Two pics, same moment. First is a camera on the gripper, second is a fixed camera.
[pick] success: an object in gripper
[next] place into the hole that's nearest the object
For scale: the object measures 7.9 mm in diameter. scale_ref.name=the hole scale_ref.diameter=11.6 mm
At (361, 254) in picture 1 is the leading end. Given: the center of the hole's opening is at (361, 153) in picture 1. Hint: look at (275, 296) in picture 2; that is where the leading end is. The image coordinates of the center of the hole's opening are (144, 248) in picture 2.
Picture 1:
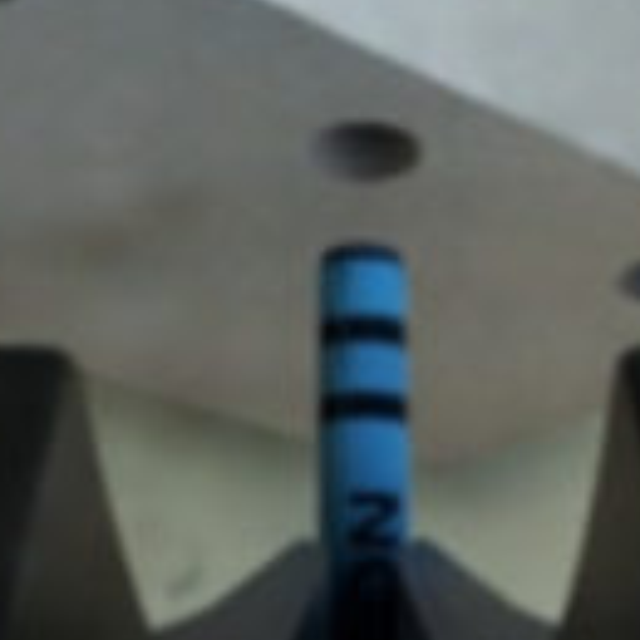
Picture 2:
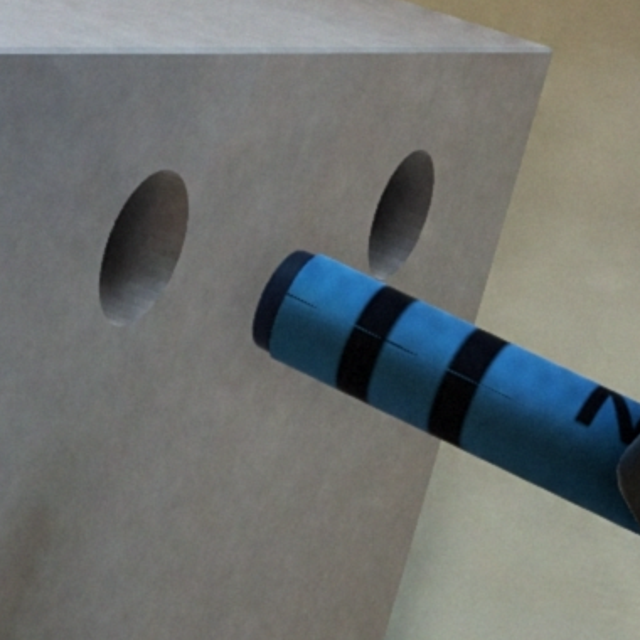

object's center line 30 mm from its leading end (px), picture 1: (364, 577)
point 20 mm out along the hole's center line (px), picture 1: (363, 347)
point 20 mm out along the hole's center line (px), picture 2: (394, 341)
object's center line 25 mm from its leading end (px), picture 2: (602, 451)
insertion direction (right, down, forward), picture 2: [-0.86, -0.32, 0.40]
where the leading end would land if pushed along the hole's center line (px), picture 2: (143, 246)
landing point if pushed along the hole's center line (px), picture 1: (360, 151)
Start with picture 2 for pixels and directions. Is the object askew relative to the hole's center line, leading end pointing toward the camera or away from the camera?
toward
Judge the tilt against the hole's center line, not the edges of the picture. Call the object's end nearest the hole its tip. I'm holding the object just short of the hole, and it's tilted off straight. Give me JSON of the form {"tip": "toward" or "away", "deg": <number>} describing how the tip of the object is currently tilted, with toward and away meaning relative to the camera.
{"tip": "toward", "deg": 7}
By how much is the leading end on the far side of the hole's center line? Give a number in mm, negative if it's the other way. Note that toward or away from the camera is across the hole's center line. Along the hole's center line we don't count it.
-0.3
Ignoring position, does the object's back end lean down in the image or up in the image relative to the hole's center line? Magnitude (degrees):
down, 5 deg
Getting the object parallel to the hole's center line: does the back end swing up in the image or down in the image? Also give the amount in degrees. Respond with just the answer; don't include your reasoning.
up, 5 deg
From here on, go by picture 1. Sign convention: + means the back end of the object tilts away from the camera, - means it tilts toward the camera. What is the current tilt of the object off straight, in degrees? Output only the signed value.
+8
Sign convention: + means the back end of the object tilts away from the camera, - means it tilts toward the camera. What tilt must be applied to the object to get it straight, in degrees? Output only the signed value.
-8
